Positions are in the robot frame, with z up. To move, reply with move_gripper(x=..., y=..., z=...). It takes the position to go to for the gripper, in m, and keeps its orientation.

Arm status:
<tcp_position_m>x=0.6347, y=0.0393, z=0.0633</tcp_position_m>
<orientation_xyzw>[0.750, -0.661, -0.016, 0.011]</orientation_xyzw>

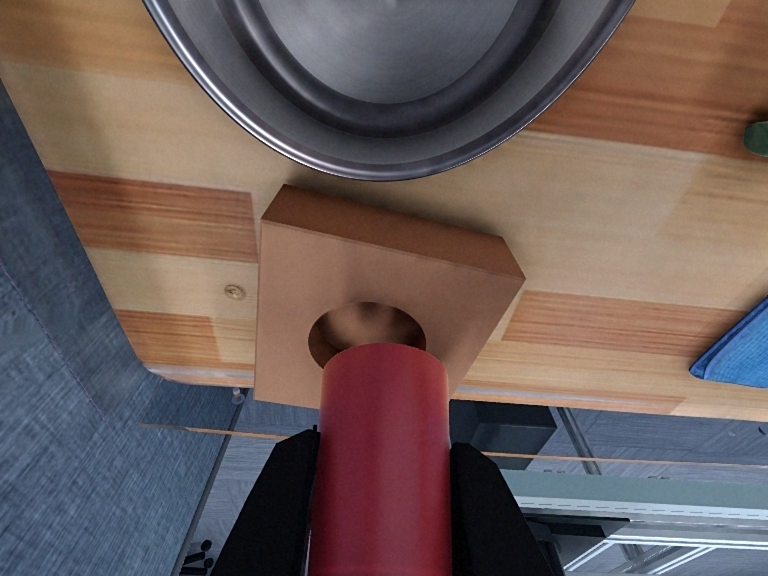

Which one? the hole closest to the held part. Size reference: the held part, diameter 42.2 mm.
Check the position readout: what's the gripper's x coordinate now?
0.6347
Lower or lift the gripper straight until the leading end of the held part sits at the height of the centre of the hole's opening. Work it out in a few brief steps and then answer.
Now at x=0.6347, y=0.0393, z=0.0633
Move by x=0.0000, y=0.0000, z=-0.0133
x: 0.6347 + 0.0000 = 0.6347
y: 0.0393 + 0.0000 = 0.0393
z: 0.0633 - 0.0133 = 0.0500
Final answer: move_gripper(x=0.6347, y=0.0393, z=0.0500)
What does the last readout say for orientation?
[0.750, -0.661, -0.016, 0.011]
